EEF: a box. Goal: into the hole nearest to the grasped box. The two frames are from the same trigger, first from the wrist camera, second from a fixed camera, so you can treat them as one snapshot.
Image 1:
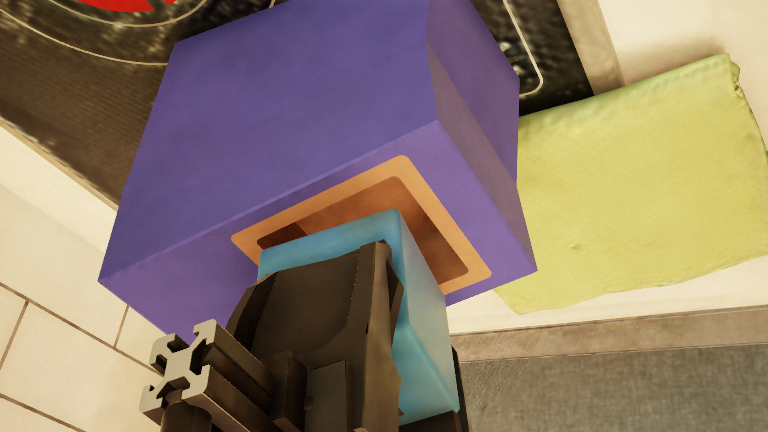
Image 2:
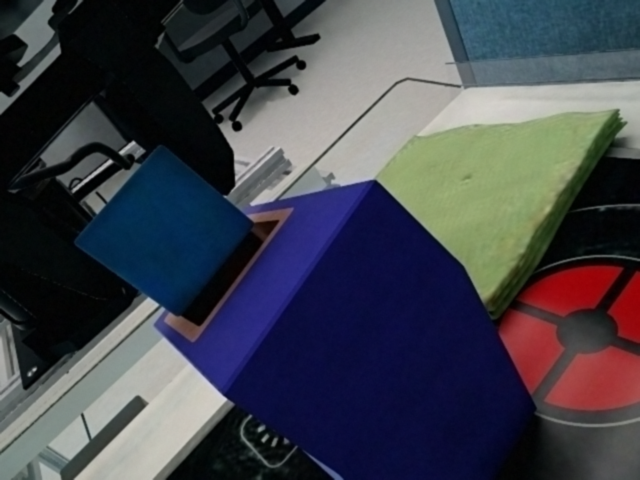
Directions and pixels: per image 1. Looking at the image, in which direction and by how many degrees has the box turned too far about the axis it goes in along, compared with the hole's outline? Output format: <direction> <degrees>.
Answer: clockwise 8

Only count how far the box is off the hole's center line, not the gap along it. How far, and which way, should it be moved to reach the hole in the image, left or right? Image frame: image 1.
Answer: 2 mm right

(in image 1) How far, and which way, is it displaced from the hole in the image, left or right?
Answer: 2 mm left
